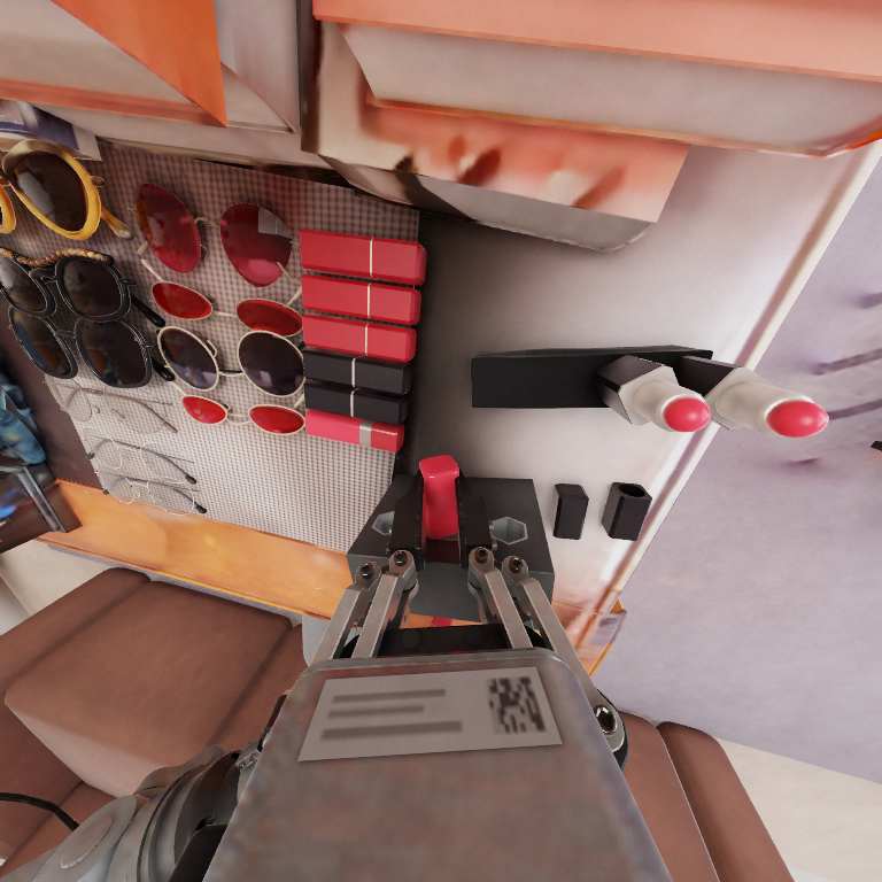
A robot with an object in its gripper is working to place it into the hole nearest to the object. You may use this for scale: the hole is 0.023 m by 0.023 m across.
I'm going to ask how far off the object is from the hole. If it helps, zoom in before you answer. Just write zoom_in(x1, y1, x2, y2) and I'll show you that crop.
zoom_in(370, 440, 510, 580)
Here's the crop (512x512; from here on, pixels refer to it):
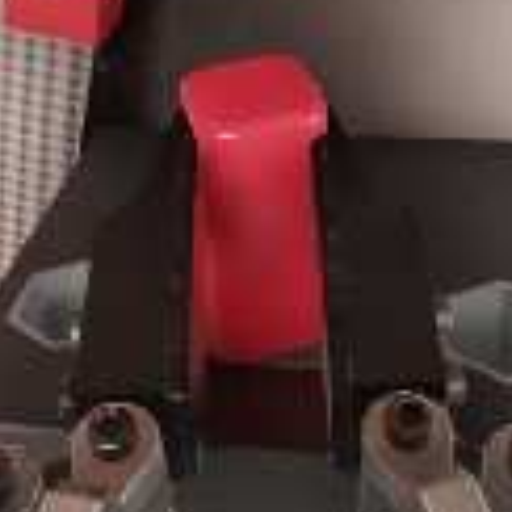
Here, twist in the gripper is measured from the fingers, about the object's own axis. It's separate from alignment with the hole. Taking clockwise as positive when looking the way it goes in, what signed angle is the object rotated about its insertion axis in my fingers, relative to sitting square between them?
-14°
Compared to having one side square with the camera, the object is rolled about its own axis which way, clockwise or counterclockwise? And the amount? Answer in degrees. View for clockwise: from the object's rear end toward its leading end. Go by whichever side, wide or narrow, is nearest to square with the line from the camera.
13 deg counterclockwise
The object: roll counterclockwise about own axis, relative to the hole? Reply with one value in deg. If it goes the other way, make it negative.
25
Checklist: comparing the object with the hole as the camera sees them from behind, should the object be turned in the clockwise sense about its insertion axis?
Yes
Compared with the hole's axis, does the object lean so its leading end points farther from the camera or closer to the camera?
Farther
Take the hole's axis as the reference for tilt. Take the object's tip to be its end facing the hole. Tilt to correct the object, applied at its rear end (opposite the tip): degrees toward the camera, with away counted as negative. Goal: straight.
-4°
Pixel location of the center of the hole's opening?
(282, 313)
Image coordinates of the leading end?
(265, 309)
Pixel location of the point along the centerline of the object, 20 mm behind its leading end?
(260, 220)
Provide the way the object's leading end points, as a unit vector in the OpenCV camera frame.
[0.05, 0.89, 0.46]
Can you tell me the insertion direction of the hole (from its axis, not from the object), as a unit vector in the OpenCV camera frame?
[0.07, 0.92, 0.39]
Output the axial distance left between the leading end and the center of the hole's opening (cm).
0.11
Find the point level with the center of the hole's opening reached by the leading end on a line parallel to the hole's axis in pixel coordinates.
(266, 314)
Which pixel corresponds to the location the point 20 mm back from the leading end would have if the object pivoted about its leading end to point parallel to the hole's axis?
(258, 214)
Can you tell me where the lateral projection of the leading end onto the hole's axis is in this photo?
(282, 308)
